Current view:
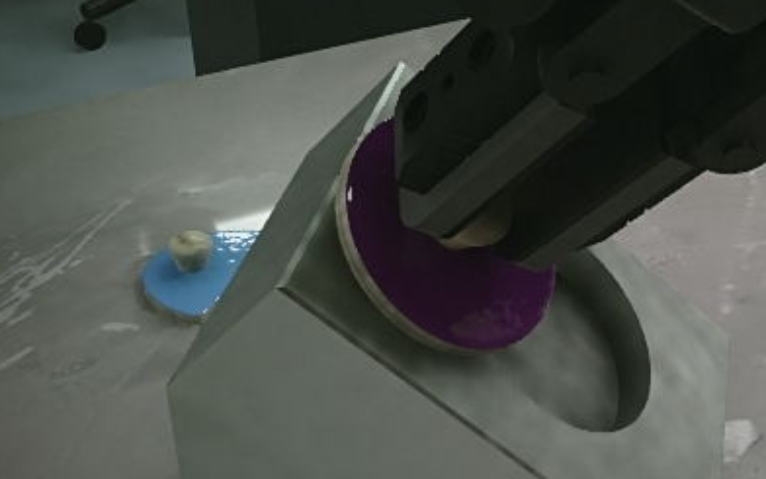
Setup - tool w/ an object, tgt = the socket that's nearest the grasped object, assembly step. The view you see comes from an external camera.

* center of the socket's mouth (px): [564, 320]
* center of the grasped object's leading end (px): [445, 234]
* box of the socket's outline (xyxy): [469, 216, 651, 432]
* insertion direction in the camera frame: [-0.68, 0.55, 0.48]
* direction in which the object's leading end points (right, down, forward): [-0.68, 0.43, 0.59]
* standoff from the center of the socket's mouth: 3.7 mm
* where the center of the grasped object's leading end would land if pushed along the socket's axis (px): [431, 245]
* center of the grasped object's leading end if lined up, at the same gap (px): [578, 310]
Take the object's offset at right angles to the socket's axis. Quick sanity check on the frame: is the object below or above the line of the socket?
Above
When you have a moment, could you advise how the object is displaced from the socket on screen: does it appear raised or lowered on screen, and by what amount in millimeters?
Raised, 24.1 mm
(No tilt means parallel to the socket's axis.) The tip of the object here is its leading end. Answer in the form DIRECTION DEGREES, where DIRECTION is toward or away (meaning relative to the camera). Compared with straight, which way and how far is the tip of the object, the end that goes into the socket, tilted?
away 8
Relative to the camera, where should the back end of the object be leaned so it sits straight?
Away from the camera
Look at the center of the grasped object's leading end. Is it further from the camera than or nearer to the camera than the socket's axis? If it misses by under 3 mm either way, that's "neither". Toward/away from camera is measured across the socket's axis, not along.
nearer
